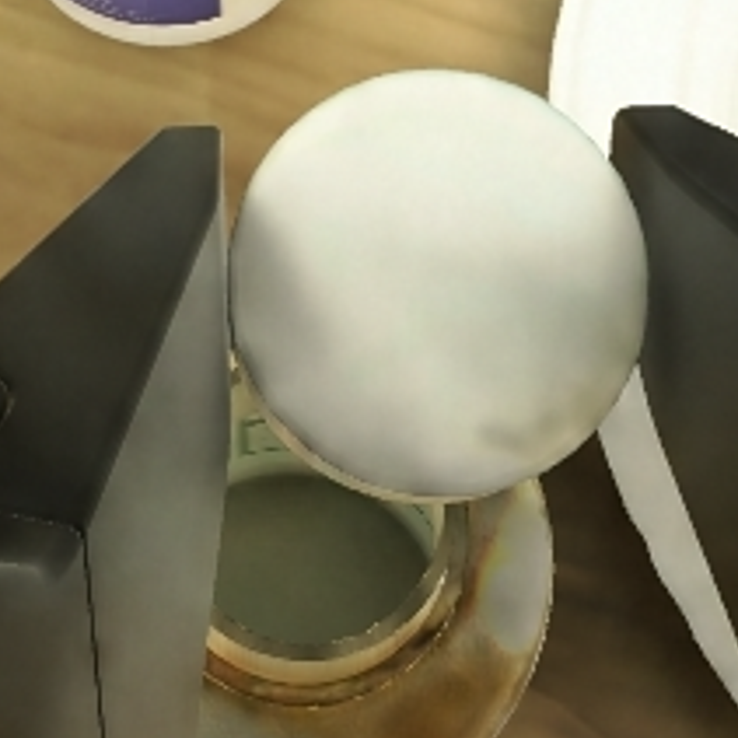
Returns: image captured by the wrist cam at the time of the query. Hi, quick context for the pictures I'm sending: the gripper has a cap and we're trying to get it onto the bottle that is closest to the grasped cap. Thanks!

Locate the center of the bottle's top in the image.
(307, 498)
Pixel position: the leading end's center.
(424, 293)
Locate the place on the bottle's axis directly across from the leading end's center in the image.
(311, 464)
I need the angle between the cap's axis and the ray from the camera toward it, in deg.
7 degrees
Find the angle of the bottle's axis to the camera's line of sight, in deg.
10 degrees
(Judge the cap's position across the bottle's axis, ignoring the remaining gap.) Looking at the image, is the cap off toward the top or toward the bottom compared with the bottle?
It's off toward the top of the image.
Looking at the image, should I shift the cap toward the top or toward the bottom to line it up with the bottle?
Shift it toward the bottom of the image.
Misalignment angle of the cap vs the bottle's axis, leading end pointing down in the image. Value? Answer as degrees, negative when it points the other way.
-11
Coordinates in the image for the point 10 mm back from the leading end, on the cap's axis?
(437, 277)
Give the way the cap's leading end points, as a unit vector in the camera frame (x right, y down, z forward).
[0.00, 0.28, 0.96]
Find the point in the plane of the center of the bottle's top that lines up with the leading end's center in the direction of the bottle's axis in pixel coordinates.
(410, 340)
